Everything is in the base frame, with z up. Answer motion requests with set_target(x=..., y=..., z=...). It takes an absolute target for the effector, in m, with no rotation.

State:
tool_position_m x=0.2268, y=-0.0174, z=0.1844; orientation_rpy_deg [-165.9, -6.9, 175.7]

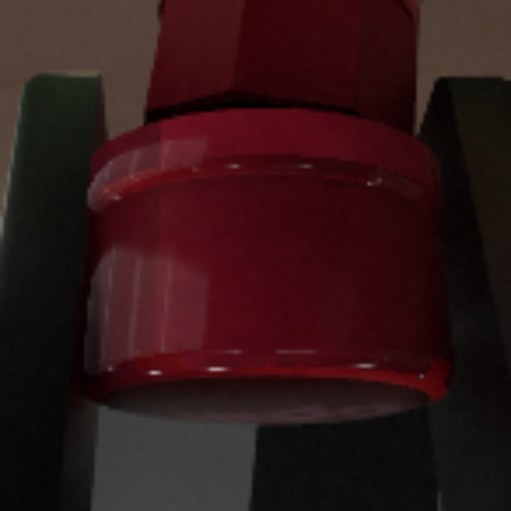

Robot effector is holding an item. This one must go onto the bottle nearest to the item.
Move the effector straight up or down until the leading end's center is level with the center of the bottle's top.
set_target(x=0.2268, y=-0.0174, z=0.1811)
